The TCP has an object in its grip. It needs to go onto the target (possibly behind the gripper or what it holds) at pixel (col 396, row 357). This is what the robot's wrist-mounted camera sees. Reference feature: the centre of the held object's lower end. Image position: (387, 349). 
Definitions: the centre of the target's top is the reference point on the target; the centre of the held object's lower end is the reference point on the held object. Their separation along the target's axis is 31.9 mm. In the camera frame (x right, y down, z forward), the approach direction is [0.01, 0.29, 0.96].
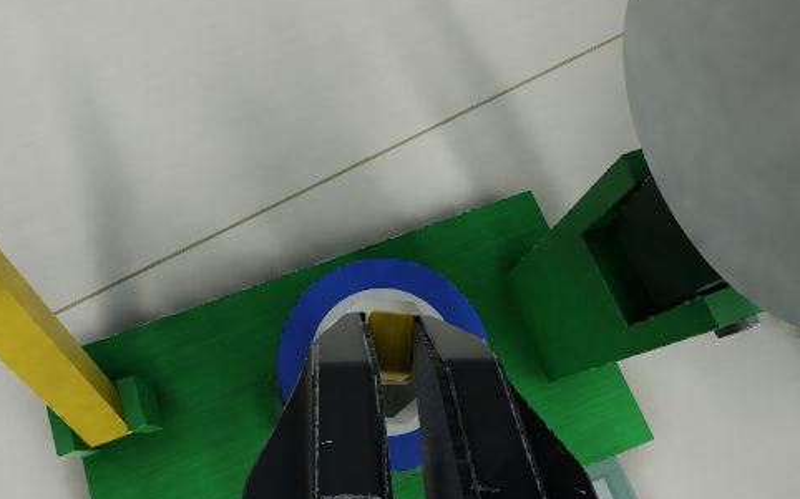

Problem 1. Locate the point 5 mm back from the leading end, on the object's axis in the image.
(389, 344)
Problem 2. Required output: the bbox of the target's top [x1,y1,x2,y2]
[378, 334, 414, 381]
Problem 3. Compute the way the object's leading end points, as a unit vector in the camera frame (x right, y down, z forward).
[0.01, 0.30, 0.95]
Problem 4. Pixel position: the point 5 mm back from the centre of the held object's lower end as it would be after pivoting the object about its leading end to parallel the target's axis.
(389, 344)
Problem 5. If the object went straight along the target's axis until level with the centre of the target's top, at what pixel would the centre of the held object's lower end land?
(376, 371)
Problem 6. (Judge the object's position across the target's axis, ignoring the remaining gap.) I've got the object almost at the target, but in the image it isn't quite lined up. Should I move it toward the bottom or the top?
top
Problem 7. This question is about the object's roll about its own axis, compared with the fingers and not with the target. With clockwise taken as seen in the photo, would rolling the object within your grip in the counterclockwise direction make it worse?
No
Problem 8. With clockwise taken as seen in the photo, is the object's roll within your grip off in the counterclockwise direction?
No
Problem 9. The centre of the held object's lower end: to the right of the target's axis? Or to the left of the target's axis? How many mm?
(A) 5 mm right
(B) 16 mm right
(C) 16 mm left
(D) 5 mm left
D
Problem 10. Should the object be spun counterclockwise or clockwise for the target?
Counterclockwise
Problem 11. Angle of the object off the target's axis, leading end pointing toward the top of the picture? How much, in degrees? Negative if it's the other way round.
0
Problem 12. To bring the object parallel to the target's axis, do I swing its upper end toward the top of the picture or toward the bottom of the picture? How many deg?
0 degrees
